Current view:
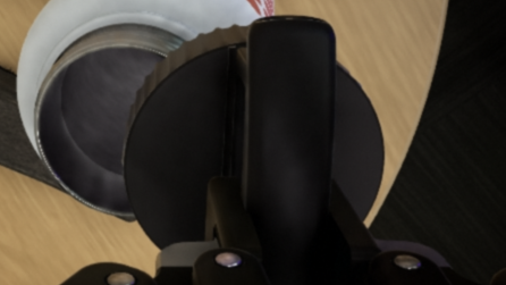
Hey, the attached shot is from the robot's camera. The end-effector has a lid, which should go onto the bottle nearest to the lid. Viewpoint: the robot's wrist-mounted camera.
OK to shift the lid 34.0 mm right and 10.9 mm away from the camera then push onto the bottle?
Not yet. That move goes the wrong way. Tilt the lid's tail end 9° left and 3° away from the camera, pivoting on its leading end. Shift the lid 34.0 mm left and 10.9 mm away from the camera. Then guide it straight on.
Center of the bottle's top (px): [124, 134]
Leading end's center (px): [243, 140]
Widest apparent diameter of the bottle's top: 190 px
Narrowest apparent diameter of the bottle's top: 172 px
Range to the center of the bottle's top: 22.4 cm
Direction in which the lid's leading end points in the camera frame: [0.00, -0.35, 0.93]
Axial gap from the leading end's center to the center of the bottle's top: 5.5 mm
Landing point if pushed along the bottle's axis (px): [243, 133]
